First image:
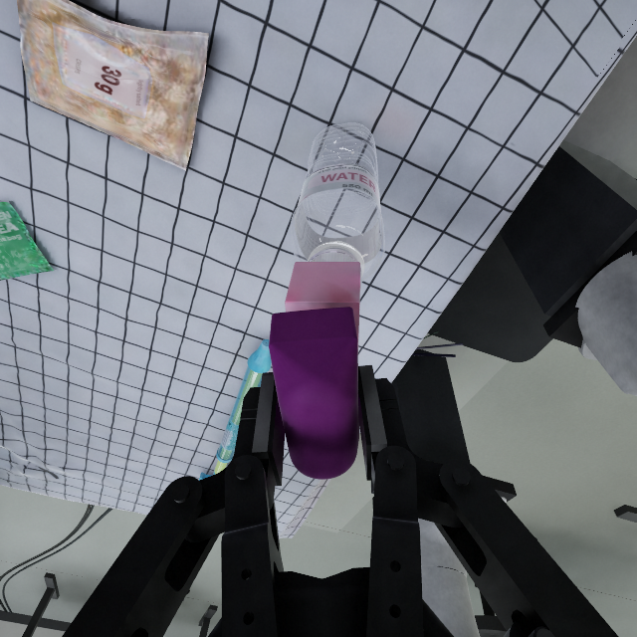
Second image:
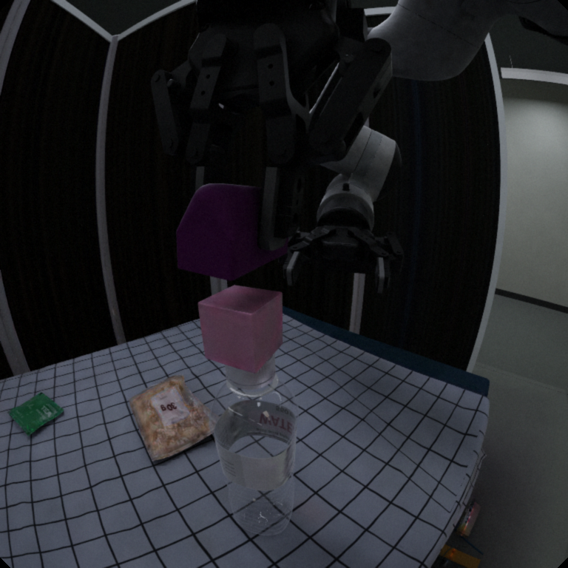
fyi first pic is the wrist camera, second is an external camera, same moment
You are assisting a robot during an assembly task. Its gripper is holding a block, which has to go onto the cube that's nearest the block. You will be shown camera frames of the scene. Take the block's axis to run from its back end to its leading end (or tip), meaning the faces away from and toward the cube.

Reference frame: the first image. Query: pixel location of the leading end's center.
(318, 365)
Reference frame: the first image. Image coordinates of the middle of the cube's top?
(322, 332)
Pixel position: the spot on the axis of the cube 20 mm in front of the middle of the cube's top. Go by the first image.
(319, 363)
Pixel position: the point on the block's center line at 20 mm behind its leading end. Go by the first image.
(319, 403)
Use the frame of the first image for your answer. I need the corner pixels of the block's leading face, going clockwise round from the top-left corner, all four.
(270, 311), (353, 305), (355, 407), (290, 411)
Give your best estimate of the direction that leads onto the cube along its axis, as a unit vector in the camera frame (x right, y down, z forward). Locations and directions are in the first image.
[0.08, -0.64, 0.76]
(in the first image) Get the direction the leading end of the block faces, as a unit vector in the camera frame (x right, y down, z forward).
[-0.02, -0.65, 0.76]
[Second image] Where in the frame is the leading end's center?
(238, 259)
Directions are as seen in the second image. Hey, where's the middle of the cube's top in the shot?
(241, 296)
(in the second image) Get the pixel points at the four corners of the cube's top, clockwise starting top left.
(196, 302), (233, 284), (283, 291), (252, 313)
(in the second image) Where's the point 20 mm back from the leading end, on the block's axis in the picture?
(240, 221)
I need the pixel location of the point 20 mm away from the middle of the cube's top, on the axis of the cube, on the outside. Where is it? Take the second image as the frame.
(239, 260)
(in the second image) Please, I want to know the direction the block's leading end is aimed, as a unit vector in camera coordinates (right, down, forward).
[-0.09, 0.94, 0.34]
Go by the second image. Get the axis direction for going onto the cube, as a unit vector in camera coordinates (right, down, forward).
[0.00, 0.96, 0.29]
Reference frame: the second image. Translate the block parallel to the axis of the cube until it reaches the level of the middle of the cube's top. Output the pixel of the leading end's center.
(240, 296)
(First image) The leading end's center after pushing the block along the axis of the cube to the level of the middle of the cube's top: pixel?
(321, 332)
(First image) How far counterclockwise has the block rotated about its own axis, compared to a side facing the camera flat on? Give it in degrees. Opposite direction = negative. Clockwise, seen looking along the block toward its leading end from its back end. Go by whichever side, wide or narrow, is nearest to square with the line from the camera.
3.3
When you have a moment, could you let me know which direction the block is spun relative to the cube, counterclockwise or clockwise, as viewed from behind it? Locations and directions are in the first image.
Counterclockwise
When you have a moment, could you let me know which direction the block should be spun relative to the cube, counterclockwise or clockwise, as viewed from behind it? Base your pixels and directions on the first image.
Clockwise
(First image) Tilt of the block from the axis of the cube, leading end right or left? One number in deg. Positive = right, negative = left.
-5.7
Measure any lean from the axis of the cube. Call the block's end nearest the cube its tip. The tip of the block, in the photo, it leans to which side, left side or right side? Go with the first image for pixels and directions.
left
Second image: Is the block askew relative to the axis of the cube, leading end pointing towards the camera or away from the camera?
away
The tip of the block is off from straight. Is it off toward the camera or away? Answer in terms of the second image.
away
